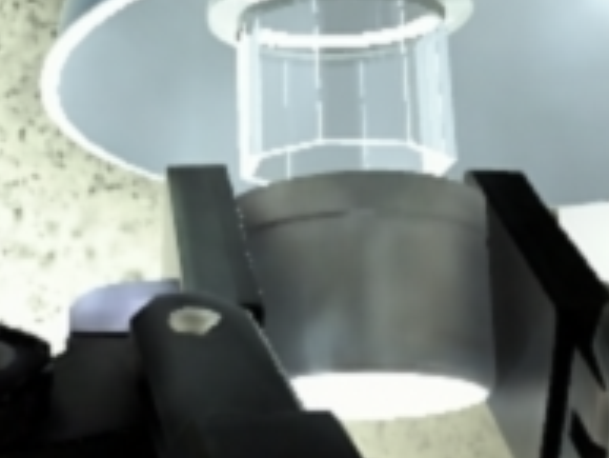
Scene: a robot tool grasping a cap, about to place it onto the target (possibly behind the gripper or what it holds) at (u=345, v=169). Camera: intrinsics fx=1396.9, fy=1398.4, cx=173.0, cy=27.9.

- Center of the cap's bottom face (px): (350, 212)
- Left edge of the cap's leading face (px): (217, 218)
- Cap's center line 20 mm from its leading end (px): (360, 383)
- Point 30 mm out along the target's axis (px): (356, 426)
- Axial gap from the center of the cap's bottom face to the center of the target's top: 5.7 mm
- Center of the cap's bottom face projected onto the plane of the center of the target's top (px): (348, 165)
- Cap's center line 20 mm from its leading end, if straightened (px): (358, 386)
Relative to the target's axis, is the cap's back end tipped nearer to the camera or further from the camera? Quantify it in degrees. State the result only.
Nearer, 5°
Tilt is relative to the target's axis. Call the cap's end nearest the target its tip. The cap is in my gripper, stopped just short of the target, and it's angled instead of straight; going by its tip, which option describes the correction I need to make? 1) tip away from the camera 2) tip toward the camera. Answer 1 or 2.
2
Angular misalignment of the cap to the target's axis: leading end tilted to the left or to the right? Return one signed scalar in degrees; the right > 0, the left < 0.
-1
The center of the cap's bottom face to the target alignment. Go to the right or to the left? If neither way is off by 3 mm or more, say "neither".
neither
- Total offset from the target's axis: 1.9 mm
